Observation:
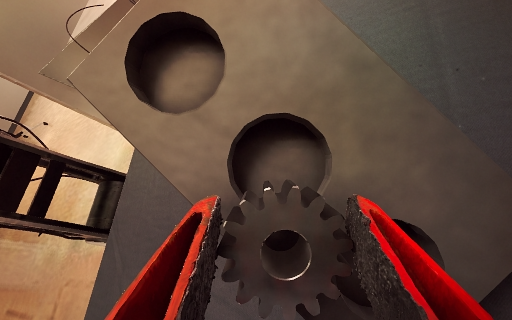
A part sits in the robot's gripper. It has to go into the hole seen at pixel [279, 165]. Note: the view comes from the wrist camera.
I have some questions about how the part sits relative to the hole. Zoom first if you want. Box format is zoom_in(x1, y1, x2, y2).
zoom_in(130, 20, 430, 320)
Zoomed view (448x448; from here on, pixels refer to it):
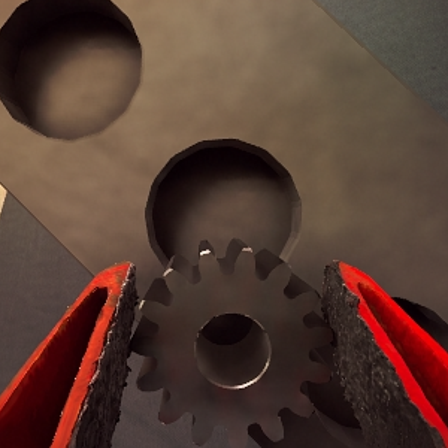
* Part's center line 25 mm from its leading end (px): [232, 350]
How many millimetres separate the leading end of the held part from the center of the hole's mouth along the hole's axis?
Hard to tell from nearly end-on: probably 6 to 20 mm. A look from the side would settle it.
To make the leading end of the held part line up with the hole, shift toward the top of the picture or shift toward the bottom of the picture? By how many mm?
Up, 26.5 mm
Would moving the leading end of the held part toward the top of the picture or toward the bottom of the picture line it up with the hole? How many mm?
Up, 26.5 mm
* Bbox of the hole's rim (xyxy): [145, 139, 301, 295]
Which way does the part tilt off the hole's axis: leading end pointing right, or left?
Left
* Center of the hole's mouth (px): [222, 216]
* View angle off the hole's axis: 1.7 deg
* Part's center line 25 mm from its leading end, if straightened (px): [228, 347]
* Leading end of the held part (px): [224, 316]
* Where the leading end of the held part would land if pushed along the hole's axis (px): [223, 305]
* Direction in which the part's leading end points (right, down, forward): [0.02, -0.01, 1.00]
